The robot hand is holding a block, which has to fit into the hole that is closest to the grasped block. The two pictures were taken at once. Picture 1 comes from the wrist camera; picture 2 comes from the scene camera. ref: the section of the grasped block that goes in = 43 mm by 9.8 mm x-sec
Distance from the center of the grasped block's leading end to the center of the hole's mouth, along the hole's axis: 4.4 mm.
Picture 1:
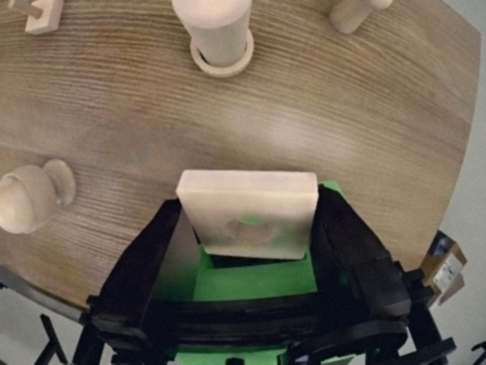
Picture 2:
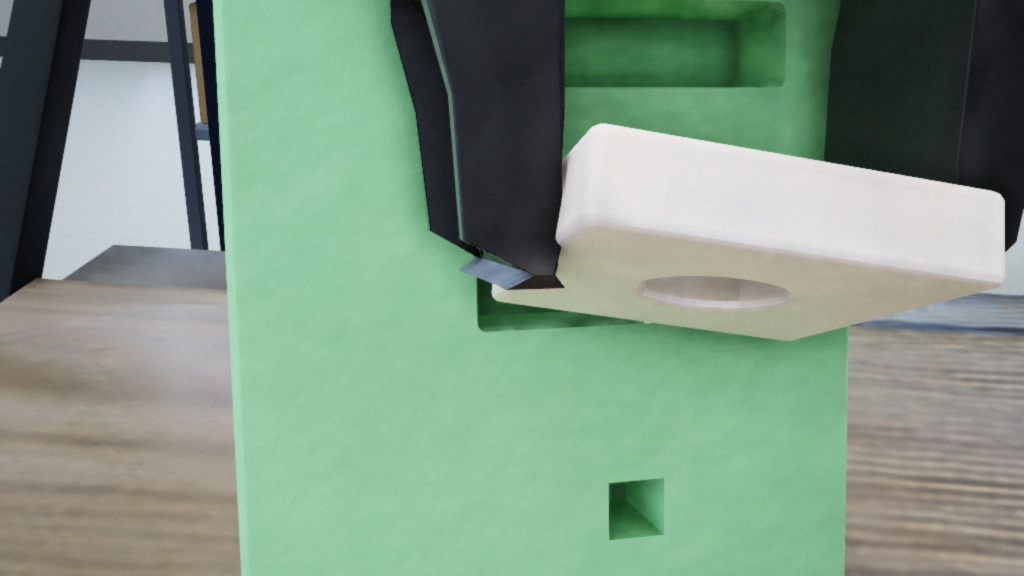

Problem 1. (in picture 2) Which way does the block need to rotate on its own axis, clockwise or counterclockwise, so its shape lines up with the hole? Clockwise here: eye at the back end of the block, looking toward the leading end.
counterclockwise

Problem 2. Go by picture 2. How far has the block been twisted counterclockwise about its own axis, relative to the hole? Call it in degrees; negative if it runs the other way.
-10

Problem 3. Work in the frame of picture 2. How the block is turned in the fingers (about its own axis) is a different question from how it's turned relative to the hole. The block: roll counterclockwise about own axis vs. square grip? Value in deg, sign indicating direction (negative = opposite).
-10

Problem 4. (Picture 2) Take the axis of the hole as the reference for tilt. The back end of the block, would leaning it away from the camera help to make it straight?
Yes

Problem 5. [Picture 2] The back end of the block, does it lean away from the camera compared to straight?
No

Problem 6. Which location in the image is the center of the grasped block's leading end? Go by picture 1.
(254, 248)

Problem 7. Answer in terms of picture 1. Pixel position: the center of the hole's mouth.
(255, 255)

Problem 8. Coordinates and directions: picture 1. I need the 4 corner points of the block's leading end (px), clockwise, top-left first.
(209, 235), (303, 240), (303, 260), (205, 254)

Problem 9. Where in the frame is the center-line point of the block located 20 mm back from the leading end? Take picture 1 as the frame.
(250, 224)

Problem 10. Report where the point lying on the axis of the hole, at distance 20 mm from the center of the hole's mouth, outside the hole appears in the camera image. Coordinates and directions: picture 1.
(251, 222)

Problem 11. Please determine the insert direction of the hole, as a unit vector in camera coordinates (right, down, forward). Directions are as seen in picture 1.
[0.11, 0.84, 0.53]

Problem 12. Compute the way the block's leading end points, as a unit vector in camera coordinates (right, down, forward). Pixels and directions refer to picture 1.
[0.11, 0.66, 0.74]

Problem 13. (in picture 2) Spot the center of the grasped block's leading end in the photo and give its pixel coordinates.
(646, 287)

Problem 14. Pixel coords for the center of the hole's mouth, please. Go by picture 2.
(635, 281)

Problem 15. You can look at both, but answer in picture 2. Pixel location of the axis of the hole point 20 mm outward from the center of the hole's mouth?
(693, 297)

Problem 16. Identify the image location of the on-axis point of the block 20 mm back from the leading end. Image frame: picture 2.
(707, 257)

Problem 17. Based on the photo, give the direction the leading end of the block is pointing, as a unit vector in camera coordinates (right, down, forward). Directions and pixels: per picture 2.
[-0.22, 0.17, 0.96]

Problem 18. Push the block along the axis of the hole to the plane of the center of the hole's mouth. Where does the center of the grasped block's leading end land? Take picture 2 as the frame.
(635, 284)

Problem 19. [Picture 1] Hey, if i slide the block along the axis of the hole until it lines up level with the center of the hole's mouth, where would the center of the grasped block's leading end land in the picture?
(255, 254)
